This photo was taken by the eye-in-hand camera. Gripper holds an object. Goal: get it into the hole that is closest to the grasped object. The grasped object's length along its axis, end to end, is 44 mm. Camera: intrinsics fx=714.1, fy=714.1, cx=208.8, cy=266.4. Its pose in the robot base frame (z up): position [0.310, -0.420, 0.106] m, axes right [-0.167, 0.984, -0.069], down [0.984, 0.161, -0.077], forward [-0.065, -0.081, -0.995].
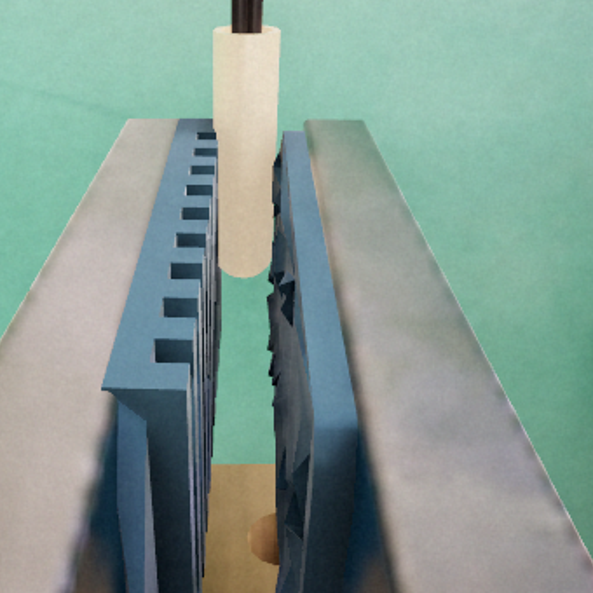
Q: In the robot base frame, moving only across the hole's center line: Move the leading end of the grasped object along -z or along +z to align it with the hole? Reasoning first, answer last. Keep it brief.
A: Move right ≈ 3.0 mm, along [-0.20, 0.98, 0.00]
Move to the far side ≈ -9.1 mm, along [-0.45, -0.09, -0.89]
z: 3.0 × 0.0 + -9.1 × -0.89 = 8.1 mm
Final answer: +z
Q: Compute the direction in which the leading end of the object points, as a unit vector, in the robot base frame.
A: [0.85, 0.12, -0.51]
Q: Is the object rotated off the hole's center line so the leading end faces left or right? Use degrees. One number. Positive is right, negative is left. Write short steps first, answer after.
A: Leading end at (242, 269)
20 mm back along its center line: (245, 66)
If it were straight, that would be at (234, 64)
The difference has a component of 12.1 px right
At about 11.24 px/mm, that's 12.1 / 11.24 = 1.1 mm
Its rear end leans asin(1.1 / 20) = 3° that way, so its leading end points left
Final answer: -3
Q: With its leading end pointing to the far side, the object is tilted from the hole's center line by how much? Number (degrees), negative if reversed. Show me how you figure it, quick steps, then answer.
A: If it were straight, the object would be seen about 67° from end-on
It's seen about 63° from end-on
Its rear end leans 67 - 63 = 4° to the near side, so its leading end points to the far side
Final answer: 4
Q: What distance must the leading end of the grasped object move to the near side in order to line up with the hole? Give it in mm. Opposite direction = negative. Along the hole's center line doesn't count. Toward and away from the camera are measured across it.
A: 9.1
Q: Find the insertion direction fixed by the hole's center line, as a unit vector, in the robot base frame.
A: [0.87, 0.17, -0.45]
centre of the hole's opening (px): (282, 538)
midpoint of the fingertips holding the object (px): (243, 231)
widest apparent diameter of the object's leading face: 56 px
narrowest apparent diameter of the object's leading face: 25 px
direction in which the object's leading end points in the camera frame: [0.01, 0.90, 0.44]
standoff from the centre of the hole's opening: 26.3 mm
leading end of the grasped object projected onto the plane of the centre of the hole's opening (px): (252, 480)
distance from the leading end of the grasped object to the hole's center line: 9.6 mm
